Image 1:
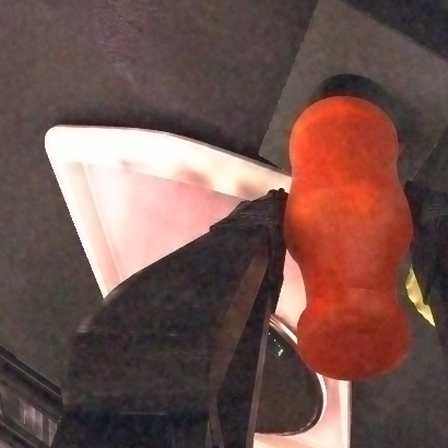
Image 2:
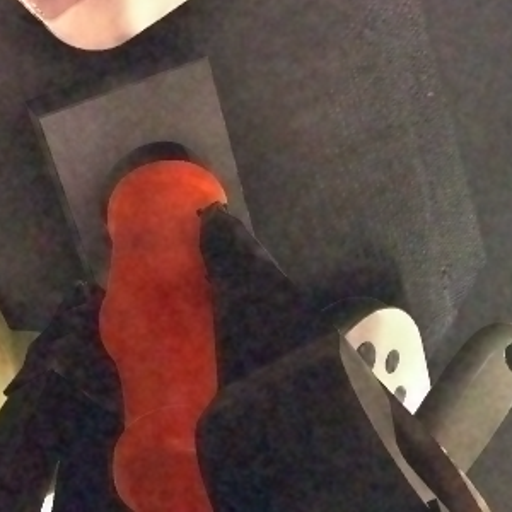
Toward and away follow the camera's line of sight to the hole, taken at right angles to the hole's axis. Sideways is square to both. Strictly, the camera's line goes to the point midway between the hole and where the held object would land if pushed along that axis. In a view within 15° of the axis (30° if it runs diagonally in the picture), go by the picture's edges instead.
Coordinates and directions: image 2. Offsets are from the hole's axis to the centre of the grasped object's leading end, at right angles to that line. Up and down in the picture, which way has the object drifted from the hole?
Up
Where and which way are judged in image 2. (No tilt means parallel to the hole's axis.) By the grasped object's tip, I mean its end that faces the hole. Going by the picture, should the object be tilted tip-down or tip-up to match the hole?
tip-down
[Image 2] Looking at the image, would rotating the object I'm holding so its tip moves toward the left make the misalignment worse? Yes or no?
No
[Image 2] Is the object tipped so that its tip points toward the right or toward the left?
Its tip points toward the right.
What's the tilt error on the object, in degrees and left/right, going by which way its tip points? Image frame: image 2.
18° right
